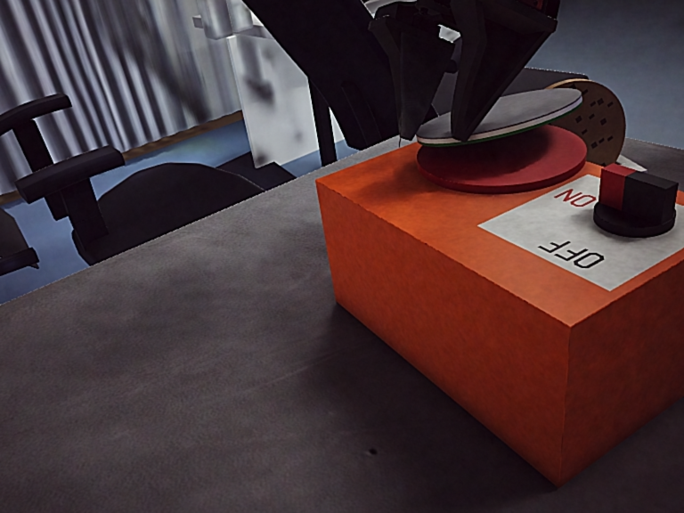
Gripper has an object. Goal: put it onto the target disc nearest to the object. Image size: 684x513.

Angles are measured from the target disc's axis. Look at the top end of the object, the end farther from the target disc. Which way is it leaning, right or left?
Left

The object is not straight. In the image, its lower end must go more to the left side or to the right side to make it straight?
left

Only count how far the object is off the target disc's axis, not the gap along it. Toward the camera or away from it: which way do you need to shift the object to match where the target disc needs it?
Toward

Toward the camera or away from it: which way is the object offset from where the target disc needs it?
Away

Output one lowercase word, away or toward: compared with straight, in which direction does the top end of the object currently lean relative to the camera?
away

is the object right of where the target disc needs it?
no
